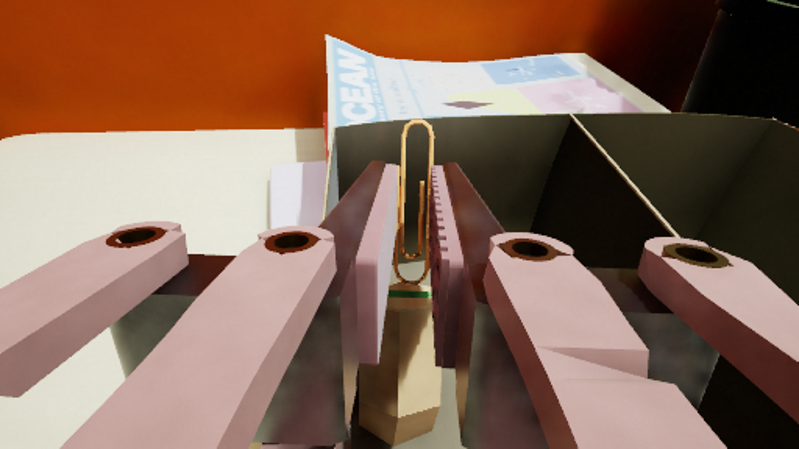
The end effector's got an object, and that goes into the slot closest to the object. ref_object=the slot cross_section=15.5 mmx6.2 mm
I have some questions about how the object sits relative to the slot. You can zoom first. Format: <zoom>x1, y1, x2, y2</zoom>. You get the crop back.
<zoom>350, 150, 520, 320</zoom>
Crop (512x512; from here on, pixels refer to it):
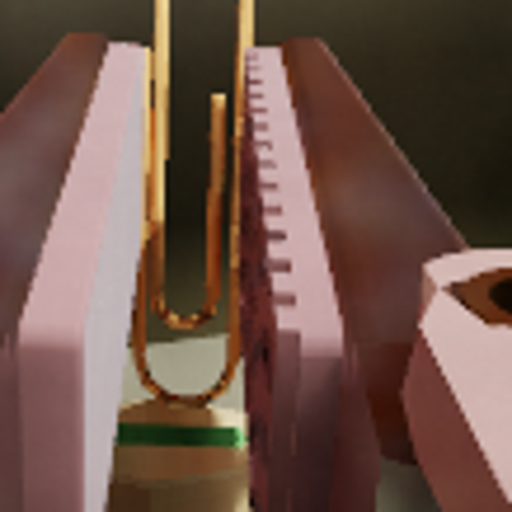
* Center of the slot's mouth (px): (158, 434)
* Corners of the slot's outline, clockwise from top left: (82, 422), (239, 427), (240, 447), (74, 442)
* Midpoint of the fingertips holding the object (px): (191, 154)
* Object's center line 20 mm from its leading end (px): (189, 205)
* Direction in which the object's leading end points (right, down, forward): [-0.02, 0.98, 0.19]
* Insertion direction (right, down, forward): [-0.01, 0.99, 0.13]
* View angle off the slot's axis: 72 deg
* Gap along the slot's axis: 2 mm
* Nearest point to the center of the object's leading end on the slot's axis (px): (159, 413)
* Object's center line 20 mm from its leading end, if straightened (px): (188, 203)
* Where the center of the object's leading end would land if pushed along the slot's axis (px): (183, 428)
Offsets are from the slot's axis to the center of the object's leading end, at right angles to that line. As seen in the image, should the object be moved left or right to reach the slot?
Left
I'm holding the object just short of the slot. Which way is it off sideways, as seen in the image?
Right.
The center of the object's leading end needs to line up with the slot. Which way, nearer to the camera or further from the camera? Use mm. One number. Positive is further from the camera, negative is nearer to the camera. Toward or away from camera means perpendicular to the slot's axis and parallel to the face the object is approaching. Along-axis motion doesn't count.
-2
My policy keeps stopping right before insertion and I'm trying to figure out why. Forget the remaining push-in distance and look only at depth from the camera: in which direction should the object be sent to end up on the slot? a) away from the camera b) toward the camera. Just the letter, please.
b
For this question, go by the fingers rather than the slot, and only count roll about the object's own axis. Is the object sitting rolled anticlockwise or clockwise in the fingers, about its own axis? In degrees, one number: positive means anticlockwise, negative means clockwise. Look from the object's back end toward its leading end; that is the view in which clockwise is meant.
-5
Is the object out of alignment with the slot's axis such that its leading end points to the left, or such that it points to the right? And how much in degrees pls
0 deg
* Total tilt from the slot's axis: 3 deg
